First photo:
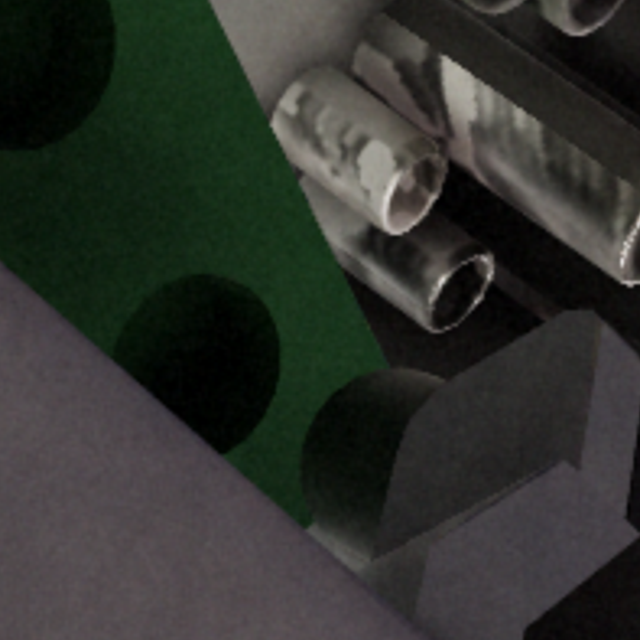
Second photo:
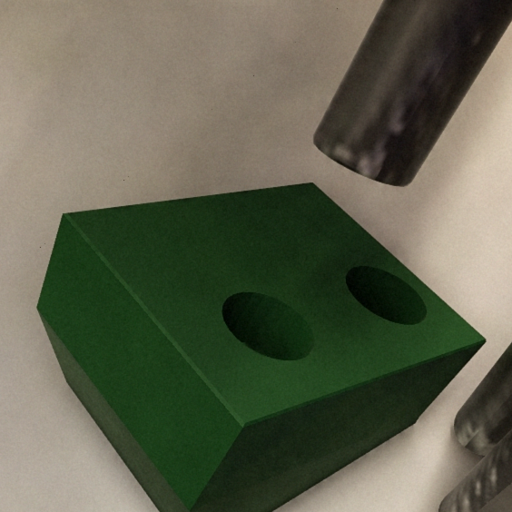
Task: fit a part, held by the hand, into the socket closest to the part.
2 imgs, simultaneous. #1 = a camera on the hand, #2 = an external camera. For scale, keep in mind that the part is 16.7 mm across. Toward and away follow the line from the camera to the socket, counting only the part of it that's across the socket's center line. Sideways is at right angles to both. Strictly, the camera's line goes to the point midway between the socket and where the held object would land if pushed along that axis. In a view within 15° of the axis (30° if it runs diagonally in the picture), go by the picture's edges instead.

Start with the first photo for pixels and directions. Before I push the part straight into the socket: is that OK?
No. Swing the part's back end 11° farther from the camera, pivoting on its leading end. Then push it straight in.
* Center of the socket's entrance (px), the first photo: (196, 369)
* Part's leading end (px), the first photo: (385, 460)
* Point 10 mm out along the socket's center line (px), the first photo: (250, 393)
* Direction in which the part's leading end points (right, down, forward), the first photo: [-0.49, -0.20, 0.85]
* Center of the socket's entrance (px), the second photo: (268, 325)
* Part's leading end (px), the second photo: (359, 163)
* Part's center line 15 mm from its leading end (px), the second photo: (415, 63)
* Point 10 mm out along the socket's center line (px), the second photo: (293, 283)
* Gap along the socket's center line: 33 mm
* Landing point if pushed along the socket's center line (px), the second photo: (265, 323)
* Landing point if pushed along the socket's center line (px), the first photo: (193, 375)

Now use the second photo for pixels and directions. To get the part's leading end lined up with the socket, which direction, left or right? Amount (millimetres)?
1 mm right
